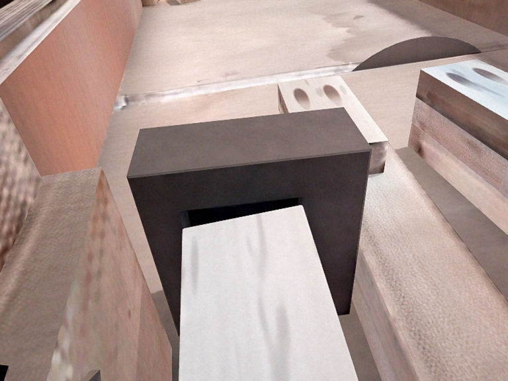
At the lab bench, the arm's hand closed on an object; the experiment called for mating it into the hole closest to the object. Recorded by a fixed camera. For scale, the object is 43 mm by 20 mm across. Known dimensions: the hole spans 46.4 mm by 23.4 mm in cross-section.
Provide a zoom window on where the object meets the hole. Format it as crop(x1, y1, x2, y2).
crop(90, 91, 380, 381)
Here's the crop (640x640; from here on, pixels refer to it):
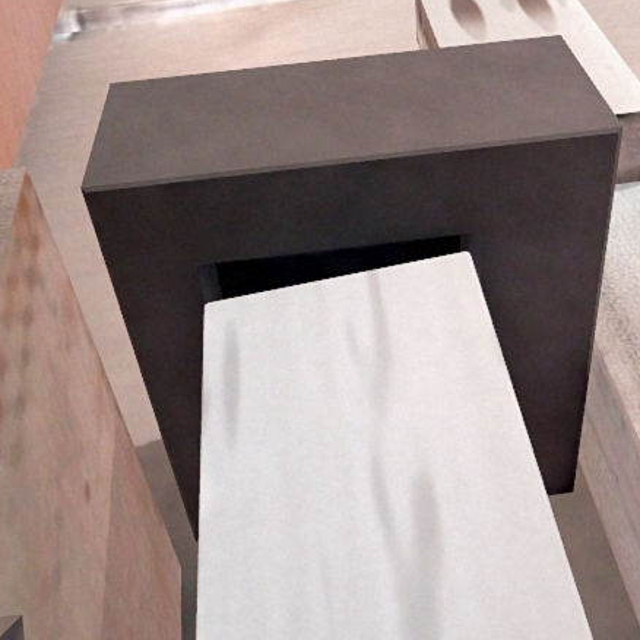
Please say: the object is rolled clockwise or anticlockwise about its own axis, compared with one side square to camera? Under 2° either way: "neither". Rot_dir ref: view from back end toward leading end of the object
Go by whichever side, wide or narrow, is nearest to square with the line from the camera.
anticlockwise
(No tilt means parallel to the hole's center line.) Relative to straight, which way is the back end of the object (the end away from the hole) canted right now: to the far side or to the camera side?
Far side
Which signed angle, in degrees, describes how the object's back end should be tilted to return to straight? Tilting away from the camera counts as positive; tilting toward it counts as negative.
-4.2°
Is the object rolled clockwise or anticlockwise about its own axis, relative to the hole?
anticlockwise
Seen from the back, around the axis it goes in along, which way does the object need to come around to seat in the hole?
Clockwise
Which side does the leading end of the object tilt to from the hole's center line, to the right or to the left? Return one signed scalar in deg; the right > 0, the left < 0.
-0.8
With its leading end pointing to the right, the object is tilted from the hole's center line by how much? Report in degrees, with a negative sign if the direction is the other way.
-0.8
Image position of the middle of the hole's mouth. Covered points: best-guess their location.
[345, 301]
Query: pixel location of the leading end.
[346, 317]
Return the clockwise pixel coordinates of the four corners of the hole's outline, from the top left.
[196, 265], [481, 231], [479, 334], [220, 366]
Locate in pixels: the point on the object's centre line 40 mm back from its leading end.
[379, 542]
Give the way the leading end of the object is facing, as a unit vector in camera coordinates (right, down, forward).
[-0.12, -0.65, 0.75]
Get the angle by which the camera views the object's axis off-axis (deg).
47.7°
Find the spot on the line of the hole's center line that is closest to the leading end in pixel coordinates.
[347, 317]
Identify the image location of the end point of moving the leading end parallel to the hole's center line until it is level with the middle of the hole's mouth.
[344, 301]
